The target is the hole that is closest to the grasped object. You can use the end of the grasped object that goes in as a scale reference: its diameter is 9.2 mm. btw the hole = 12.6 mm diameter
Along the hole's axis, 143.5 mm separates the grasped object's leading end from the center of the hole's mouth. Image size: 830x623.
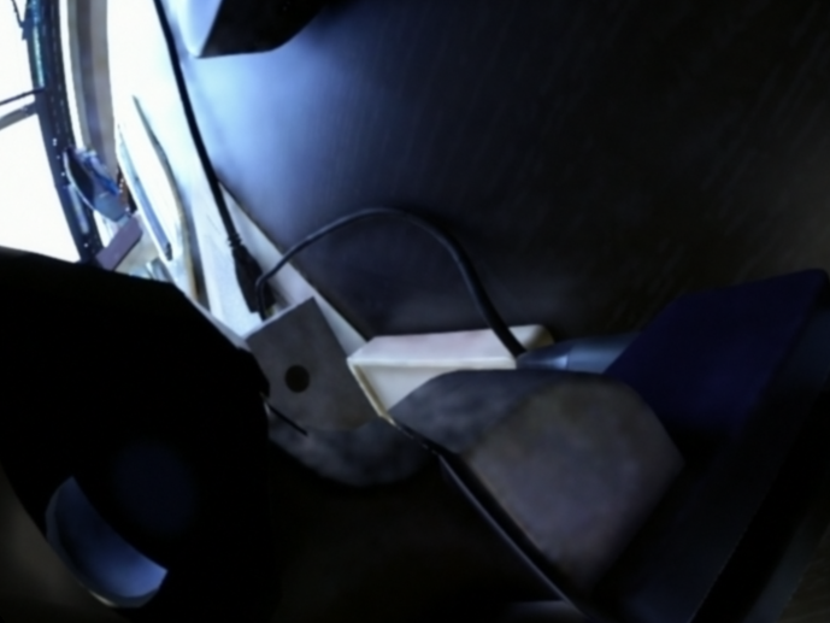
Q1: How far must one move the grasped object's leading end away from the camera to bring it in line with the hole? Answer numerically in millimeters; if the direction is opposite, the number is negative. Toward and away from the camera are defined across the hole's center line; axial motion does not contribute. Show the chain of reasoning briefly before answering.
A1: Leading end at (523, 363), hole at (297, 378)
Gap along the axis ≈ 143.5 mm
Pushed straight in, it lands at (297, 377)
Its miss has a component of 0.2 px closer to the camera
Scale that way ≈ 1.99 px/mm
Offset = 0.2 / 1.99 = 0.1 mm
Final answer: 0.1
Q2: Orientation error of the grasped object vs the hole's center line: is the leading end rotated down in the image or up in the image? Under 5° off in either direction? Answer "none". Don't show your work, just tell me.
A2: none
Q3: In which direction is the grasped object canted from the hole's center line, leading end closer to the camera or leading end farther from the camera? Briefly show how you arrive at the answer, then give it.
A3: If it were straight, the grasped object would be seen about 46° from end-on
It's seen about 31° from end-on
Its rear end leans 46 - 31 = 15° closer to the camera, so its leading end points farther from the camera
Final answer: Farther
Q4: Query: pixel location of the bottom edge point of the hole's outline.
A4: (298, 392)
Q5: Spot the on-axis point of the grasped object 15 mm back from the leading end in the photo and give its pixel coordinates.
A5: (565, 363)
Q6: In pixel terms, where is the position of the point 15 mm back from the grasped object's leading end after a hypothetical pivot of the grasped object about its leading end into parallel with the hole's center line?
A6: (580, 357)
